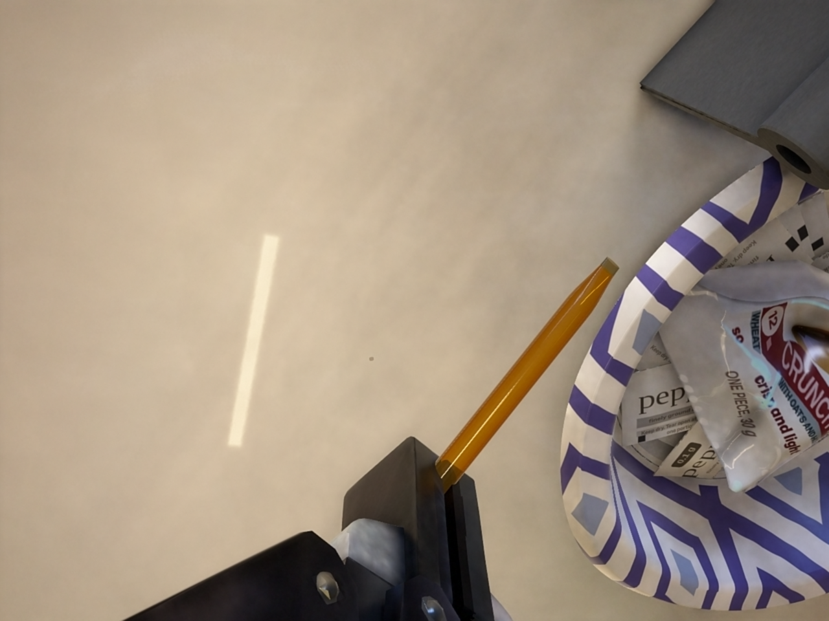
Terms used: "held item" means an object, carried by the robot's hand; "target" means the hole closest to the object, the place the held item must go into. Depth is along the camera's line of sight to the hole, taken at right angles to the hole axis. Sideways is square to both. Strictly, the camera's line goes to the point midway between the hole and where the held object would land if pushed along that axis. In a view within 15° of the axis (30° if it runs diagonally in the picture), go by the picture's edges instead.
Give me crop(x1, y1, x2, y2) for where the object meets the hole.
crop(369, 0, 829, 460)
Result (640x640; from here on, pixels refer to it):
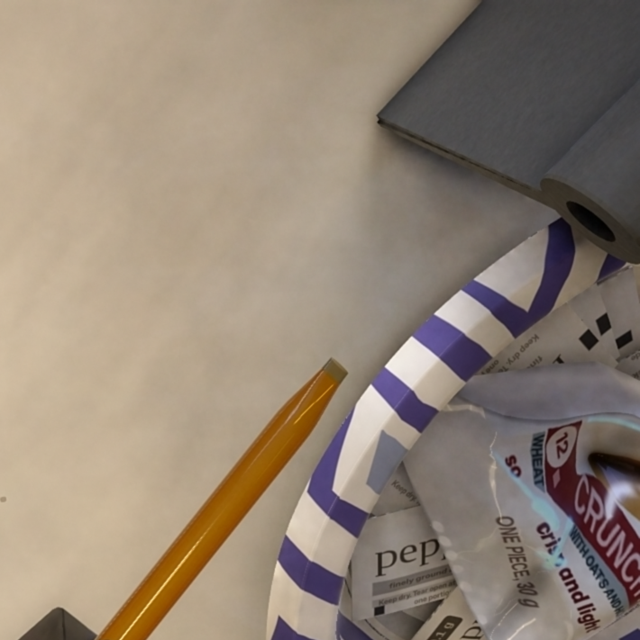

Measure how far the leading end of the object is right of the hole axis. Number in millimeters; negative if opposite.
-10.0

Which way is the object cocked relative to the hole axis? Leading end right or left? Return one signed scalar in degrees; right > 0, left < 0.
-6

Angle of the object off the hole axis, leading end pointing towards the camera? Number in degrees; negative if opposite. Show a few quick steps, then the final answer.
If it were straight, the object would be seen about 89° from end-on
It's seen about 78° from end-on
Its back end leans 89 - 78 = 11° closer to the camera, so its leading end points farther from the camera
Answer: -11

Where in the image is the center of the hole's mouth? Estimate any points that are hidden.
(590, 221)

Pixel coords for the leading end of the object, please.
(339, 365)

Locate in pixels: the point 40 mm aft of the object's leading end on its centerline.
(159, 590)

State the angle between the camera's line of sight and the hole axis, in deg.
76°

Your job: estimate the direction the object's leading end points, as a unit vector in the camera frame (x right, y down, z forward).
[0.62, -0.78, 0.00]

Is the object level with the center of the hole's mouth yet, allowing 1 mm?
No

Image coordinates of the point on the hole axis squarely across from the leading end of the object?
(394, 415)

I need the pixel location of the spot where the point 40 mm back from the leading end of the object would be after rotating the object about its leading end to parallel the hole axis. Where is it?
(143, 564)

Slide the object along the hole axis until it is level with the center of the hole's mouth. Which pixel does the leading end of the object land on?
(529, 172)
